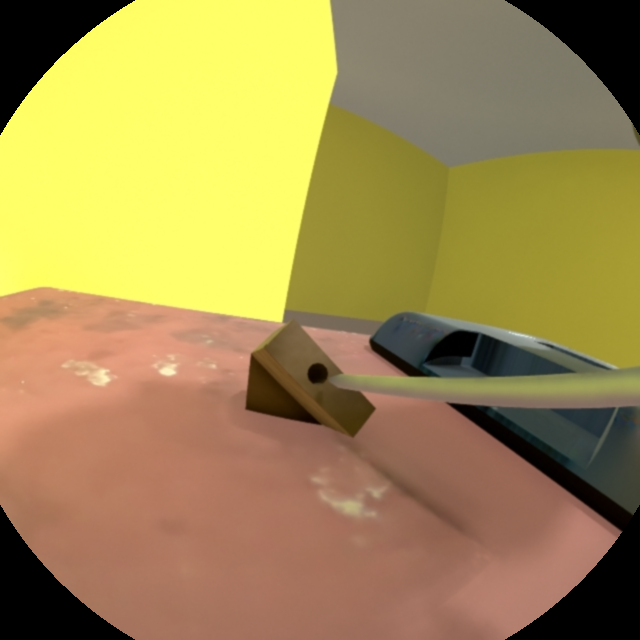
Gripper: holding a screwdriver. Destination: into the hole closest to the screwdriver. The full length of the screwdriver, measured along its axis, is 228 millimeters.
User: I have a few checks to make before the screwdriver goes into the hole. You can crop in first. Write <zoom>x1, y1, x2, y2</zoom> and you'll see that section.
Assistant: <zoom>270, 320, 370, 420</zoom>
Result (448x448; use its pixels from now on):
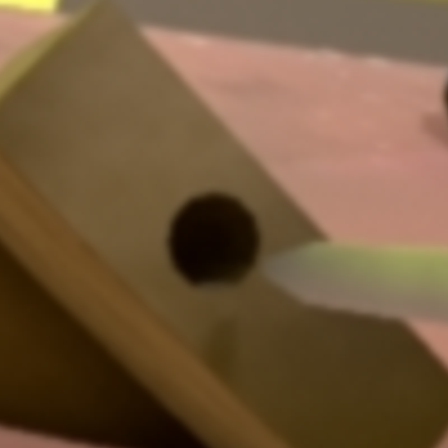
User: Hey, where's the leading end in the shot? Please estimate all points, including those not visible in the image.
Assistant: (272, 267)
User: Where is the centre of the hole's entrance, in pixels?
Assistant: (214, 241)
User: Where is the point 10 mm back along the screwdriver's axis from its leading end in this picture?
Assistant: (341, 276)
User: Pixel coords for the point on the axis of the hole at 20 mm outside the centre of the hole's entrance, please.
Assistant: (347, 242)
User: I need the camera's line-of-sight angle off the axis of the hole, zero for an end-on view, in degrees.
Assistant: 23
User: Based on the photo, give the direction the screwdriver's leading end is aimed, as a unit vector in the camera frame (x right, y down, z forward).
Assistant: [-0.39, 0.16, 0.91]
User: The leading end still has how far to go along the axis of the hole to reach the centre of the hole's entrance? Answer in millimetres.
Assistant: 5 mm
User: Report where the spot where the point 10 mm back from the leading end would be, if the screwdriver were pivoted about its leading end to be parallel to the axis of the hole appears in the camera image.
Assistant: (341, 271)
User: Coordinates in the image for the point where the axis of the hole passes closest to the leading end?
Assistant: (242, 242)
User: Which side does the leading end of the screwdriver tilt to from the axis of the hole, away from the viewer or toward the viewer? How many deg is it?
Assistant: 0 degrees
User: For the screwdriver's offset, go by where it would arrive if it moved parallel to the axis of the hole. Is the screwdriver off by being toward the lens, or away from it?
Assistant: Away from the lens, 2 mm.
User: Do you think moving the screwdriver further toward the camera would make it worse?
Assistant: No
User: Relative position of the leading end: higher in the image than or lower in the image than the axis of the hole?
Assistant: lower
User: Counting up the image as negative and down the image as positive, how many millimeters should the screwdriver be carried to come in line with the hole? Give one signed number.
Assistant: -2 mm
